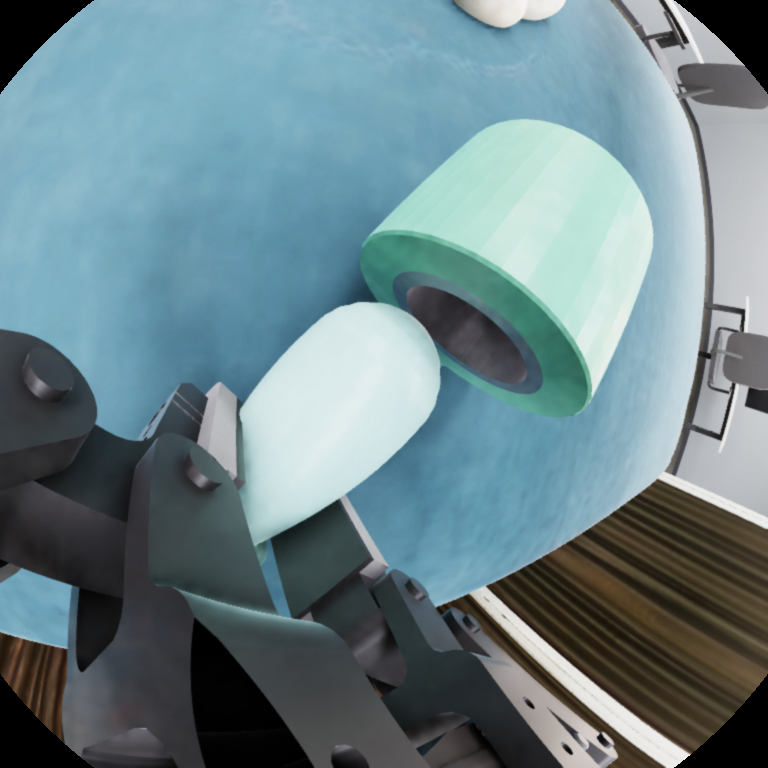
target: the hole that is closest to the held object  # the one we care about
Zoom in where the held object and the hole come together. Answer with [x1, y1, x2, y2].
[210, 170, 680, 640]
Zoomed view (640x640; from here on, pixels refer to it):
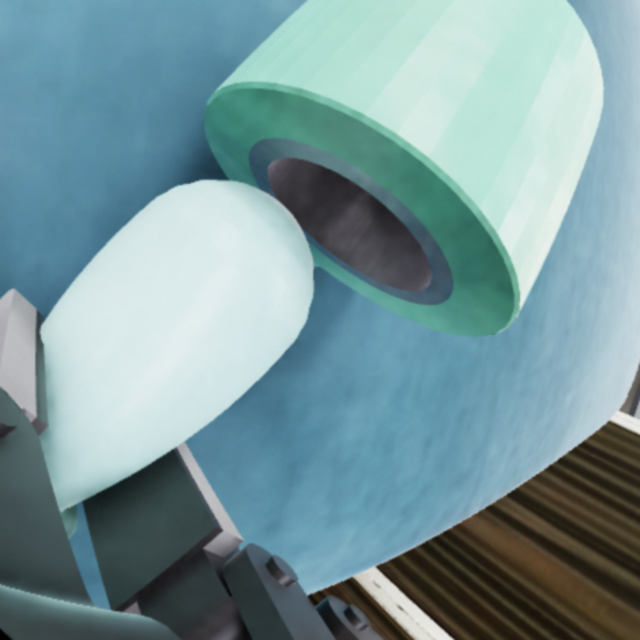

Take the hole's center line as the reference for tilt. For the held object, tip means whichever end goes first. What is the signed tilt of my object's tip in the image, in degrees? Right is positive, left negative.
8°

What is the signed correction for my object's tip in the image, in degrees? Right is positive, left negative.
-8°
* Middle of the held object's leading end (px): (285, 211)
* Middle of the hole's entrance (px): (347, 229)
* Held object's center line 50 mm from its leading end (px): (68, 426)
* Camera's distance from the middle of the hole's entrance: 7.7 cm
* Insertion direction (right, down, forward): [0.61, -0.79, 0.10]
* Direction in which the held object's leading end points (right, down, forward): [0.71, -0.70, 0.09]
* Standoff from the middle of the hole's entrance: 4.4 mm
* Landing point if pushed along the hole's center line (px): (300, 191)
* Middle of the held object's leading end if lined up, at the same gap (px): (332, 249)
